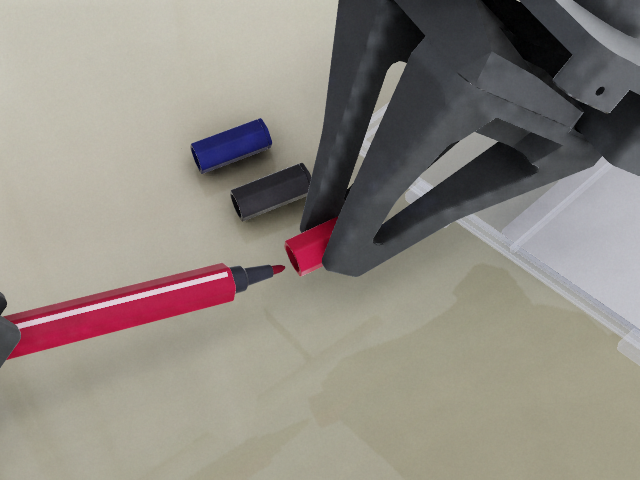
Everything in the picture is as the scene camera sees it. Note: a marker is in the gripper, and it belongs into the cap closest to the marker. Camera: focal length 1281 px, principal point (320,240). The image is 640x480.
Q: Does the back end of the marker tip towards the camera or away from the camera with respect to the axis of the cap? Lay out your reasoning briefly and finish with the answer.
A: If it were straight, the marker would be seen about 79° from end-on
It's seen about 67° from end-on
Its back end leans 79 - 67 = 12° towards the camera, so its leading end points away from the camera
=> Towards
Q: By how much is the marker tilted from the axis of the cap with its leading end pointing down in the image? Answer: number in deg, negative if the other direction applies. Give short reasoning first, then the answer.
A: Leading end at (285,267)
50 mm back along its center line: (116,310)
If it were straight, that would be at (121,343)
The difference has a component of 31.9 px up in the image
At about 3.73 px/mm, that's 31.9 / 3.73 = 8.6 mm
Its back end leans asin(8.6 / 50) = 10° that way, so its leading end points down in the image
=> 10
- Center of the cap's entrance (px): (292,258)
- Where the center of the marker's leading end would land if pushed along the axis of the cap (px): (294,262)
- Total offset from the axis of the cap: 1.5 mm
